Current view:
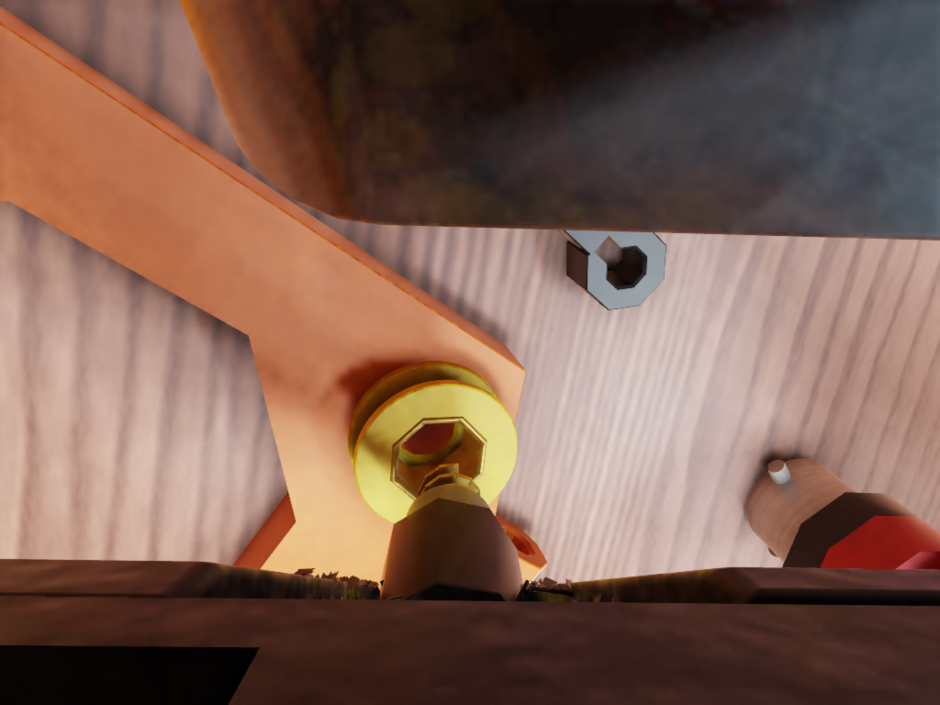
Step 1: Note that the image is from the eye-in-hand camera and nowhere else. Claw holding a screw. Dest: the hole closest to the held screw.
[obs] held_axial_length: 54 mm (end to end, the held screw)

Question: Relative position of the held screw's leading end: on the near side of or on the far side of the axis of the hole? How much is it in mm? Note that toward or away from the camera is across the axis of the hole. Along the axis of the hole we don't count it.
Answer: 4 mm to the far side
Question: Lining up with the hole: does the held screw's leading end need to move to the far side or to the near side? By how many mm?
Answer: 4 mm to the near side
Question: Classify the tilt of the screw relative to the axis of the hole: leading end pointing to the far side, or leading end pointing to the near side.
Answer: Far side
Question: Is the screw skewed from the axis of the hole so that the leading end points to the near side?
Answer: No
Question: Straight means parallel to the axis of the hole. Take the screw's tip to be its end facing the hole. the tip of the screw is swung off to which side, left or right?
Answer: right
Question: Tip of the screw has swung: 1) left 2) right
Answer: 2
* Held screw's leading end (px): (449, 489)
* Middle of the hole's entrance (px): (439, 461)
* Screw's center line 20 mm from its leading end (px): (449, 536)
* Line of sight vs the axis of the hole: 34.8°
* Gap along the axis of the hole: 4 mm
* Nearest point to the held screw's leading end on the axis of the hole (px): (444, 472)
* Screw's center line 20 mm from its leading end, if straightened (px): (477, 552)
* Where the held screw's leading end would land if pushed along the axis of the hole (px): (444, 478)
